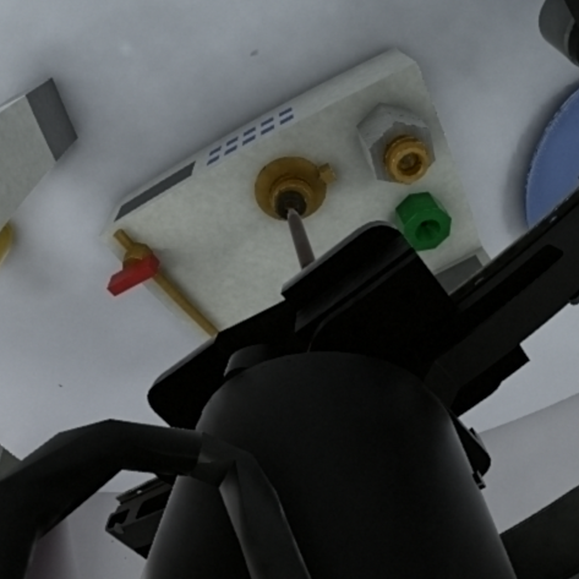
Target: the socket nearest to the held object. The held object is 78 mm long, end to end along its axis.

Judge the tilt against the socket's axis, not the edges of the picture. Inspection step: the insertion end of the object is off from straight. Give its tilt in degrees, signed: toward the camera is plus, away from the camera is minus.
-5°
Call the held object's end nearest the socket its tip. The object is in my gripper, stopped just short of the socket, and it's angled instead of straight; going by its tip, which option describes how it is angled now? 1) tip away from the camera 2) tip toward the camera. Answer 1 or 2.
1
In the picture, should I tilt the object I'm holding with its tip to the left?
No
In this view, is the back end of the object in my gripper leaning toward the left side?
No
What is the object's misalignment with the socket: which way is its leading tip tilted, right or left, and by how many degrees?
Left, 5 degrees
